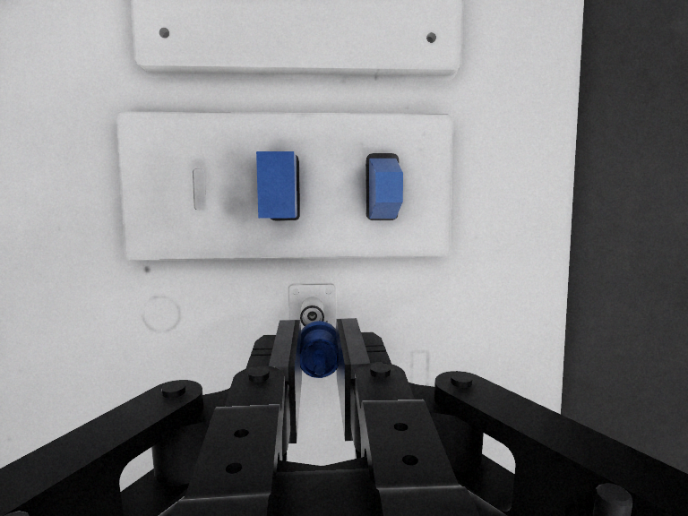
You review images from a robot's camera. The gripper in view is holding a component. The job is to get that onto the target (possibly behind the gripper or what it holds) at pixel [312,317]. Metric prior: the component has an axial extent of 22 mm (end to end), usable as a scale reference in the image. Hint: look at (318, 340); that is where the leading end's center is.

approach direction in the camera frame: [-0.06, -0.12, 0.99]
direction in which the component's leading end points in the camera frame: [-0.06, -0.22, 0.97]
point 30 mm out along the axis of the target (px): (311, 344)
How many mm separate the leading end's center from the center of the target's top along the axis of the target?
Unclear from nearly end-on: probably 0 to 6 mm. A side view would help.
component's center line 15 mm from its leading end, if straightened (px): (319, 354)
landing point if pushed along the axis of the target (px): (318, 337)
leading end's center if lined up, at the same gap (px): (312, 320)
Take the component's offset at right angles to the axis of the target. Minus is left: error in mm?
2 mm
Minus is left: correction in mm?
-2 mm
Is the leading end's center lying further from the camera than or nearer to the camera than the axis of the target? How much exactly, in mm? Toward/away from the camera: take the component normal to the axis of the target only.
7 mm further
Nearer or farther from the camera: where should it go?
nearer
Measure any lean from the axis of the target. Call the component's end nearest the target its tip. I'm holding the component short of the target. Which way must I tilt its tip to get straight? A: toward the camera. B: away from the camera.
B
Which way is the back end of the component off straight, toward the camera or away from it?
Away from the camera, by 5.8°.
